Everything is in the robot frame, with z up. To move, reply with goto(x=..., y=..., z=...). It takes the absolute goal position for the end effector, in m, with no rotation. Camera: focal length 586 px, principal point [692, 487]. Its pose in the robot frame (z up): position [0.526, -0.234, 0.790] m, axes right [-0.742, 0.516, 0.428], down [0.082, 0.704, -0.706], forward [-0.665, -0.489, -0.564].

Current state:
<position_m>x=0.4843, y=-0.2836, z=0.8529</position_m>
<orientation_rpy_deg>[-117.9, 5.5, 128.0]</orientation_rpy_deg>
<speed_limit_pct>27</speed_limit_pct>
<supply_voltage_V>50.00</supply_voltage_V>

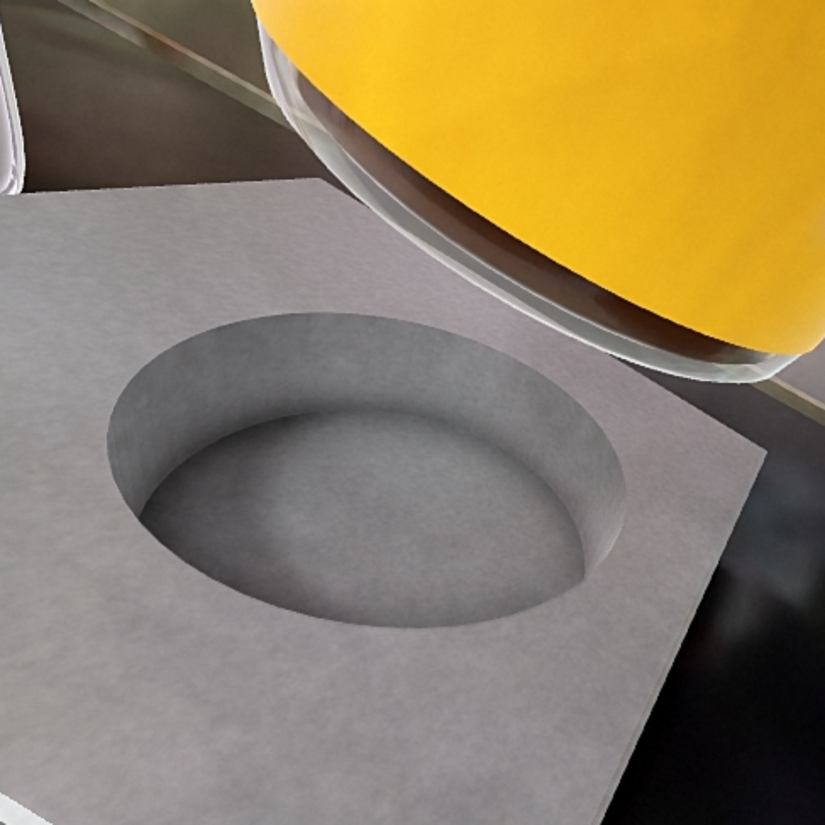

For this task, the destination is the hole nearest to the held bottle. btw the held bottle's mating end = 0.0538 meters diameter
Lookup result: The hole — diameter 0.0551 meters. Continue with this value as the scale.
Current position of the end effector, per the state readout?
x=0.4843, y=-0.2836, z=0.8529
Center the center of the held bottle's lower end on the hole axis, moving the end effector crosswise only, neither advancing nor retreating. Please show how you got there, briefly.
Now at x=0.4843, y=-0.2836, z=0.8529
Move by x=0.0084, y=-0.0044, z=0.0000
x: 0.4843 + 0.0084 = 0.4927
y: -0.2836 - 0.0044 = -0.2880
z: 0.8529 + 0.0000 = 0.8529
=> goto(x=0.4927, y=-0.2880, z=0.8529)
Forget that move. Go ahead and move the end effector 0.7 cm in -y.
goto(x=0.4843, y=-0.2906, z=0.8529)
